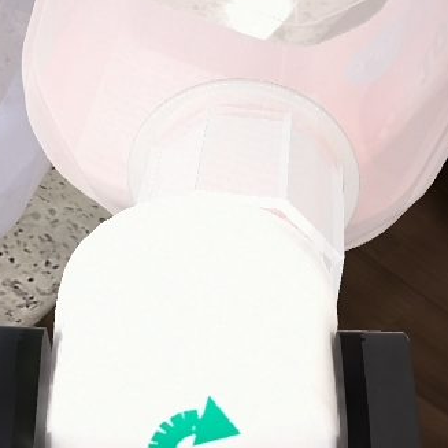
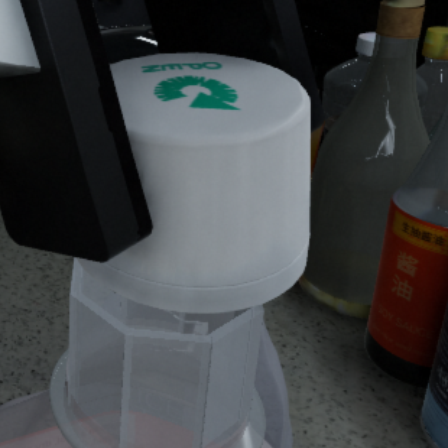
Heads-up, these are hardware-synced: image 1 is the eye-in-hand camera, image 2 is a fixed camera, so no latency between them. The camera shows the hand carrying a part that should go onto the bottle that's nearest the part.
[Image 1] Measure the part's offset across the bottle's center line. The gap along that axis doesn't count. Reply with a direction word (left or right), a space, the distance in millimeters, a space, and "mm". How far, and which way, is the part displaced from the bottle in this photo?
left 3.9 mm
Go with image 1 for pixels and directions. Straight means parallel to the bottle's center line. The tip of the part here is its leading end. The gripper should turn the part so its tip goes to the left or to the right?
So the tip goes to the right.
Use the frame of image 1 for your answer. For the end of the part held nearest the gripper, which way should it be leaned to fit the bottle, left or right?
left
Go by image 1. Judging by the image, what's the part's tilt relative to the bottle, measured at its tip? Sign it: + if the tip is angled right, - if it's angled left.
-6°
